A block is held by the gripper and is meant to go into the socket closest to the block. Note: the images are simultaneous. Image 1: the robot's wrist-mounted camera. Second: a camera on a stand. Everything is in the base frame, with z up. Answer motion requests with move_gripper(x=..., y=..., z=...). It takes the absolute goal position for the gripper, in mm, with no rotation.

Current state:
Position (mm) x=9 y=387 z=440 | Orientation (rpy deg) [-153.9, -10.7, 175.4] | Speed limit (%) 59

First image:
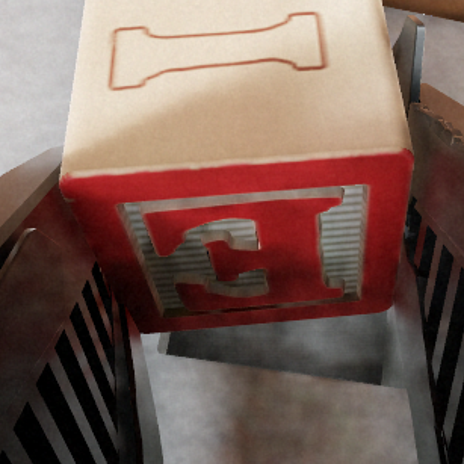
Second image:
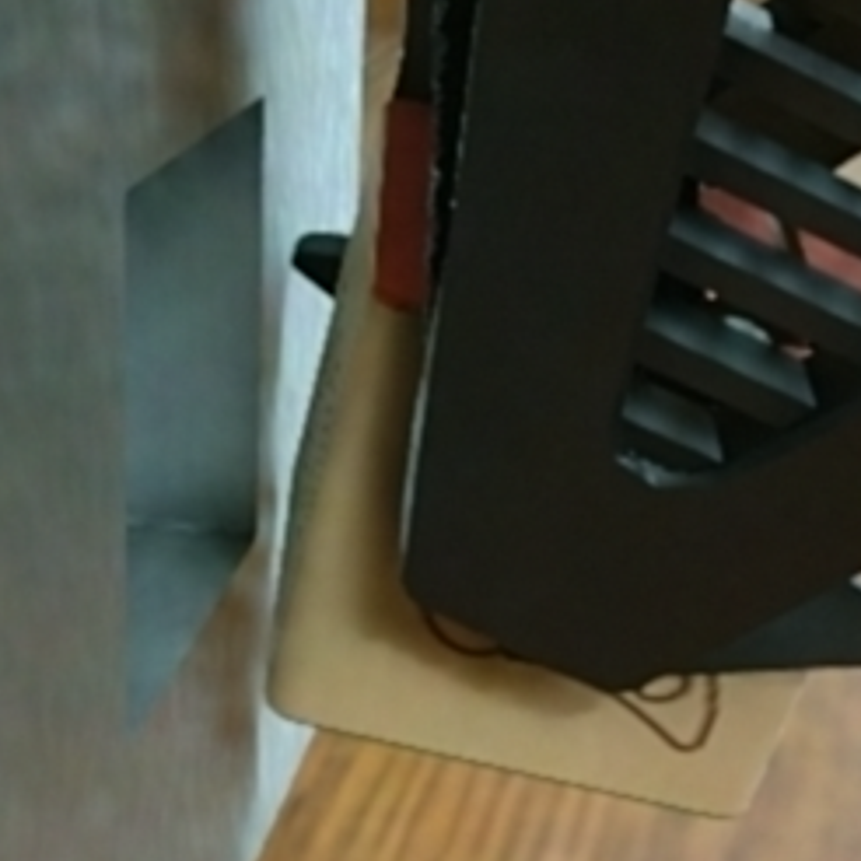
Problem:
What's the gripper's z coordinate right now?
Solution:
440

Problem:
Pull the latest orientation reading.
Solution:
[-153.9, -10.7, 175.4]
